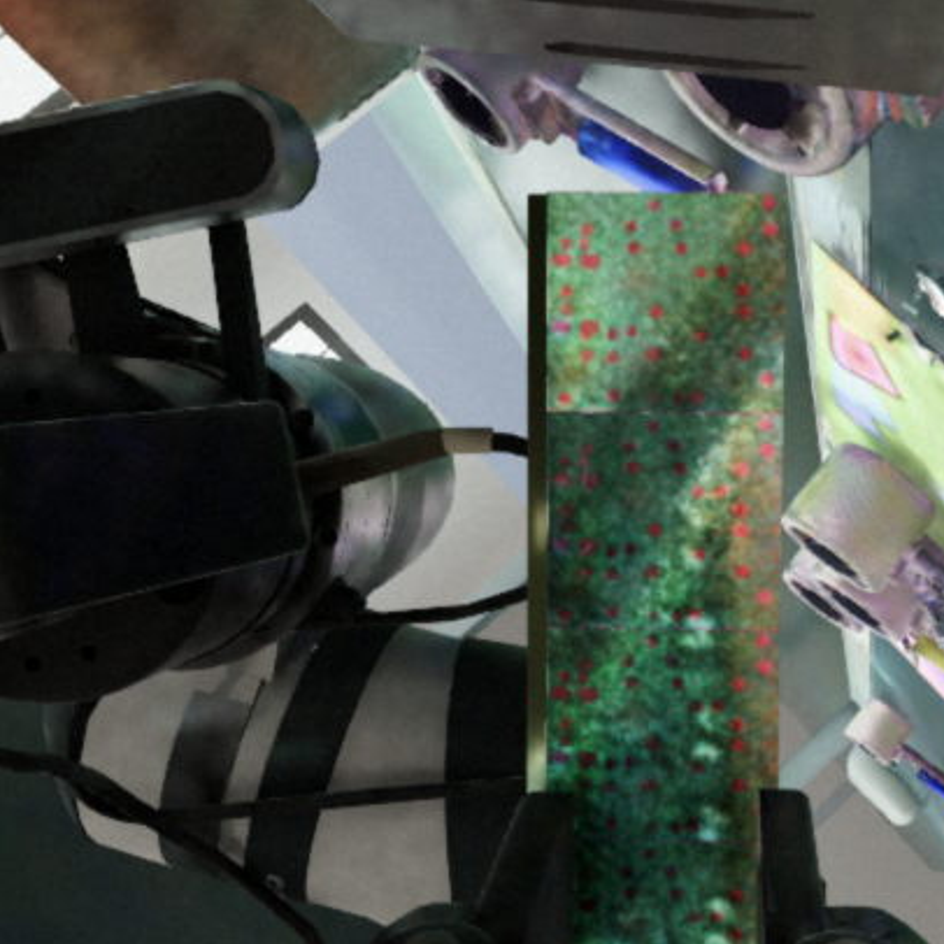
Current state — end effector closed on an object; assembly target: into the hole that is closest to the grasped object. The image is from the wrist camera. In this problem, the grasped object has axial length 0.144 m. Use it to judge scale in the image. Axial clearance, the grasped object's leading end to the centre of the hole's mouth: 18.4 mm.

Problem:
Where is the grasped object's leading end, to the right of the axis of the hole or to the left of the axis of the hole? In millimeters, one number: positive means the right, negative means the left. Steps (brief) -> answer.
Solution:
Leading end at (656, 194), hole at (673, 59)
Gap along the axis ≈ 18.4 mm
Pushed straight in, it lands at (671, 51)
Its miss has a component of 3.5 px to the left
Scale that way ≈ 7.66 px/mm
Offset = 3.5 / 7.66 = 0.5 mm
Final answer: -0.5
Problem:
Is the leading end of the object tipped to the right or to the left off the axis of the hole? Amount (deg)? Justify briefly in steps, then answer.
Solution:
Leading end at (656, 194)
50 mm back along its center line: (653, 575)
If it were straight, that would be at (616, 574)
The difference has a component of 37.3 px to the right
At about 7.57 px/mm, that's 37.3 / 7.57 = 4.9 mm
Its tail end leans asin(4.9 / 50) = 6° that way, so its leading end points to the left
Final answer: 6 degrees left
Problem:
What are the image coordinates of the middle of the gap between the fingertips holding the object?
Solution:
(665, 861)
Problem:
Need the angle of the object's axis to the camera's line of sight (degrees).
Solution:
81
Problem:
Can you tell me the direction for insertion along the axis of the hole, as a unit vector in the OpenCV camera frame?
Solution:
[0.11, -0.99, -0.04]
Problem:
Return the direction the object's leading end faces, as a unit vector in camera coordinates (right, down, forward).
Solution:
[0.01, -1.00, -0.06]
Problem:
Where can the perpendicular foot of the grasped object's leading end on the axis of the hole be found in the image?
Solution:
(659, 198)
